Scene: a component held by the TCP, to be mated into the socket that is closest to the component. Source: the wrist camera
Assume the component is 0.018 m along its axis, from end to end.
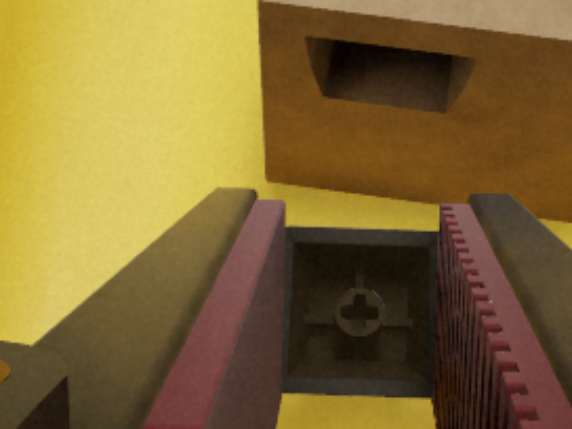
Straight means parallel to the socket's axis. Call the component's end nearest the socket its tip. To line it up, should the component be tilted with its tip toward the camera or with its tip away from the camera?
Tilt it 12° with its tip away from the camera.
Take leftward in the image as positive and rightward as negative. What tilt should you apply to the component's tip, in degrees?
-7°
